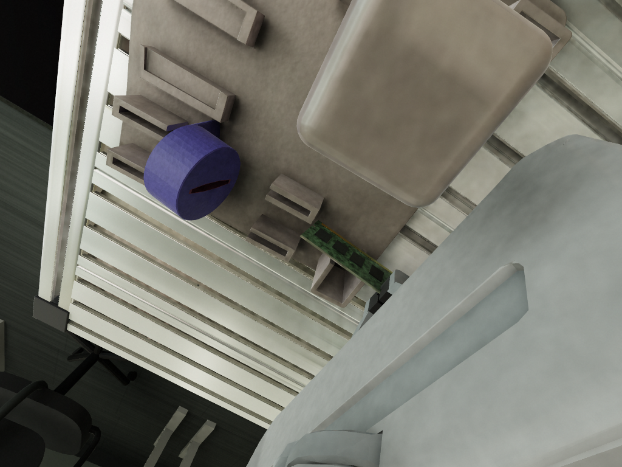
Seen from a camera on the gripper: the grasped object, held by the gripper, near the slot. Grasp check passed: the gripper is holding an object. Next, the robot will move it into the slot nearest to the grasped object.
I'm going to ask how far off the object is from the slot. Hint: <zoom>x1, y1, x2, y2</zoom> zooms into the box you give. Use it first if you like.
<zoom>180, 70, 440, 330</zoom>
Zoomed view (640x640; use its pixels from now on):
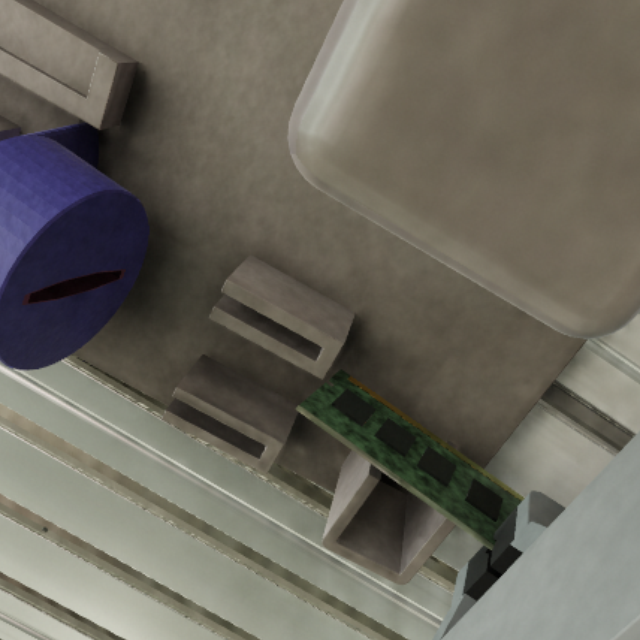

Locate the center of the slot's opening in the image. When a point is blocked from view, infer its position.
[78, 285]

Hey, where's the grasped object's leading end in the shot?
[319, 387]

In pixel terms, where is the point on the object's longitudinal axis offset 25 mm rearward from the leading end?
[396, 442]

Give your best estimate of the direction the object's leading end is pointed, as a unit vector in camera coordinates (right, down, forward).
[-0.81, -0.58, 0.11]

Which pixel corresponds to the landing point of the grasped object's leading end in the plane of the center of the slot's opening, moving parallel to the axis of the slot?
[139, 259]

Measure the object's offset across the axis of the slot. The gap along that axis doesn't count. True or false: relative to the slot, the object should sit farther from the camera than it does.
False

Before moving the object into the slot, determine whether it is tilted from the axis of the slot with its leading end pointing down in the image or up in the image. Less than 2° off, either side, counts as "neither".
neither

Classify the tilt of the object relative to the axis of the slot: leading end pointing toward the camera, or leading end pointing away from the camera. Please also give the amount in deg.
0°

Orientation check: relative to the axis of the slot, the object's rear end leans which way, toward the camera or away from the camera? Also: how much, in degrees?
0°
